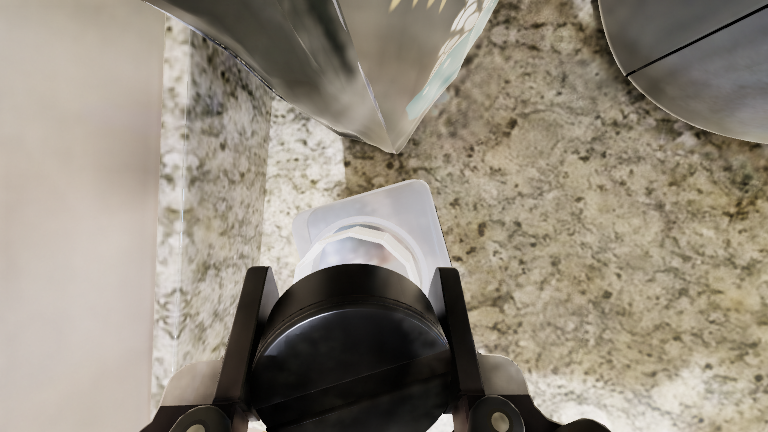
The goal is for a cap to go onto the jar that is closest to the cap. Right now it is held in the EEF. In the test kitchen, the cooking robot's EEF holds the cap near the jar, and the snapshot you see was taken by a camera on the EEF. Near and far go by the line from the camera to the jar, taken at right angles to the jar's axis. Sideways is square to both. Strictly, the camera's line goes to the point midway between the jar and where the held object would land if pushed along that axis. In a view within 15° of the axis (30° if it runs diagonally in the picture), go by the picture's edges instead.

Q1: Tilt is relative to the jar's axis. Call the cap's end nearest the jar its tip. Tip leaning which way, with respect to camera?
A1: Toward the camera.
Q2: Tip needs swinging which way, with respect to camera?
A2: Away from the camera.
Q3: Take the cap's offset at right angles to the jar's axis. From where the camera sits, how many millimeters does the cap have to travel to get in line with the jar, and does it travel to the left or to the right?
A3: 6.4 mm, to the left
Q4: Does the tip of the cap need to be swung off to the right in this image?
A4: Yes.
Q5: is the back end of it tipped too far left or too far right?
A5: right
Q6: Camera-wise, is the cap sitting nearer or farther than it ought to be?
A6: farther
